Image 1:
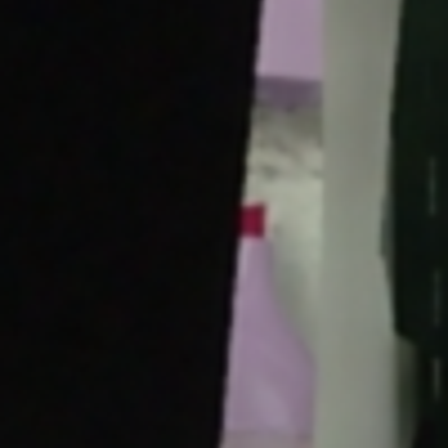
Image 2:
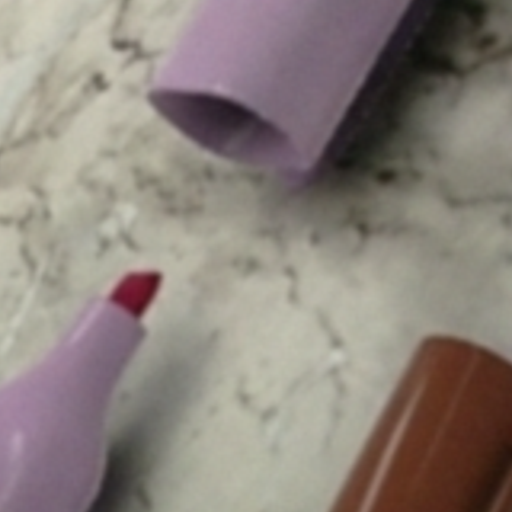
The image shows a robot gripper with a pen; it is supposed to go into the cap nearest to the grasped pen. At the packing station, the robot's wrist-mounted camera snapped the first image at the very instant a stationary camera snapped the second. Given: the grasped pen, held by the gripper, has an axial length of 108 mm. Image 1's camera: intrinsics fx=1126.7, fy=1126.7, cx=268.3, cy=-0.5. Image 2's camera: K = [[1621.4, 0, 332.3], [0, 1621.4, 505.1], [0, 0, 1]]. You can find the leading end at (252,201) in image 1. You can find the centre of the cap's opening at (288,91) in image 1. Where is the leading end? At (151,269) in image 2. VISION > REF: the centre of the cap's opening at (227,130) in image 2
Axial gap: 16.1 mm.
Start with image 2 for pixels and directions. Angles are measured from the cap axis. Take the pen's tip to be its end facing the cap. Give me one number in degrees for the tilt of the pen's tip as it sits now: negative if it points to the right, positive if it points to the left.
-3°
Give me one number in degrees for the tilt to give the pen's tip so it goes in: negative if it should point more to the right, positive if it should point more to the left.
+3°
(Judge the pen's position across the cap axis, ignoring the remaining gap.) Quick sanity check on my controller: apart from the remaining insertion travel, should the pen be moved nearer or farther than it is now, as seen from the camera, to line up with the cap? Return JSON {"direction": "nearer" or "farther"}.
{"direction": "nearer"}
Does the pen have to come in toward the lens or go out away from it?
in
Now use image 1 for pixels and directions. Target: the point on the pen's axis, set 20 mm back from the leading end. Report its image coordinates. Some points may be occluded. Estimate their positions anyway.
(242,344)
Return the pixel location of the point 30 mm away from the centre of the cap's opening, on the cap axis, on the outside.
(275,300)
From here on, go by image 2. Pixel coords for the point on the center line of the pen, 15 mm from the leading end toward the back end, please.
(74,385)
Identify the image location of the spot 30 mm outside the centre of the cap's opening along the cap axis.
(83,373)
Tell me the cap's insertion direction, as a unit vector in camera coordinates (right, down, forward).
[0.49, -0.87, 0.11]
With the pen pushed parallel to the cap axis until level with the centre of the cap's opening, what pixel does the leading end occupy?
(226,143)
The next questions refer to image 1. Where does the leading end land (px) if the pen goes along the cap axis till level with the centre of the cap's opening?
(260,93)
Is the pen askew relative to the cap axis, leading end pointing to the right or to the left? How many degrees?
0°
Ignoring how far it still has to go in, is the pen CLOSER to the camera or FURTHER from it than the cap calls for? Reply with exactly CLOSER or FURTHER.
FURTHER
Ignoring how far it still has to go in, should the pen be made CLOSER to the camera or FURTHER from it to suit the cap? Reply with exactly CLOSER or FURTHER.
CLOSER
